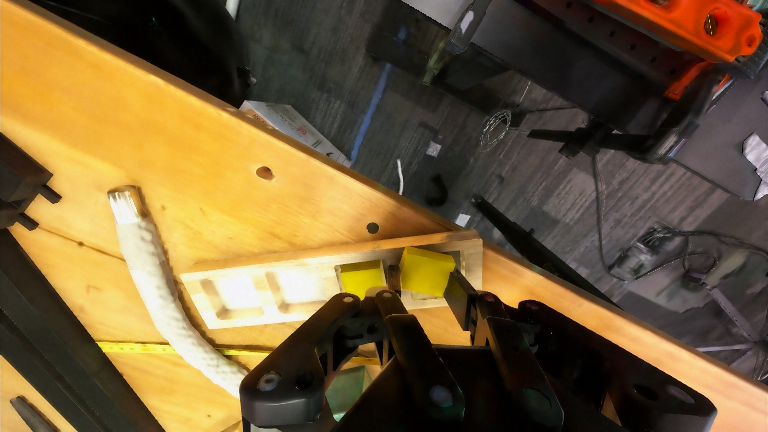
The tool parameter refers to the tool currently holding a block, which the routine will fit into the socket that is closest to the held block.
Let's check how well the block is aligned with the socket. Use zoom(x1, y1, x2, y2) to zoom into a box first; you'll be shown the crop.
zoom(350, 180, 500, 330)
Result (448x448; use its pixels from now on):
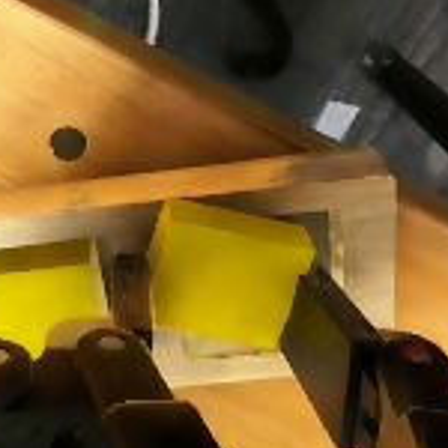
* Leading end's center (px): (217, 260)
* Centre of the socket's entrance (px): (258, 288)
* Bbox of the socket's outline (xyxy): [166, 207, 346, 361]
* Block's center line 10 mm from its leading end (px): (224, 285)
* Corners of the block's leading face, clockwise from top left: (163, 194), (304, 225), (267, 321), (133, 293)
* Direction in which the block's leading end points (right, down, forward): [0.00, -0.34, 0.94]
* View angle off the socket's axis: 36.8 deg
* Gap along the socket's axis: 4 mm
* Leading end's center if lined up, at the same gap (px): (261, 297)
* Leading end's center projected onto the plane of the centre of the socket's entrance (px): (215, 251)
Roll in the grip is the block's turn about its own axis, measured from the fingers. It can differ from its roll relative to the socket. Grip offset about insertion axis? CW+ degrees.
+10.9°
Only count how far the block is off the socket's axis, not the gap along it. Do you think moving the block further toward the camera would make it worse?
Yes
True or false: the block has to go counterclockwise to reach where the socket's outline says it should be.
True.
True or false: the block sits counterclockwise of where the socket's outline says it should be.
False.
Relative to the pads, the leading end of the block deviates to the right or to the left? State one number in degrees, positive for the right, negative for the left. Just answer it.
0.2
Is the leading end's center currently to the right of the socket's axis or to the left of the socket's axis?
Left
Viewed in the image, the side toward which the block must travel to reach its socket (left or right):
Right
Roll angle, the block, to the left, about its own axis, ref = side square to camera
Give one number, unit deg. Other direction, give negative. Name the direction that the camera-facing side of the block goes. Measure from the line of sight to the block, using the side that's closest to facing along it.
-30.3
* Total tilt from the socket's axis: 2.2 deg
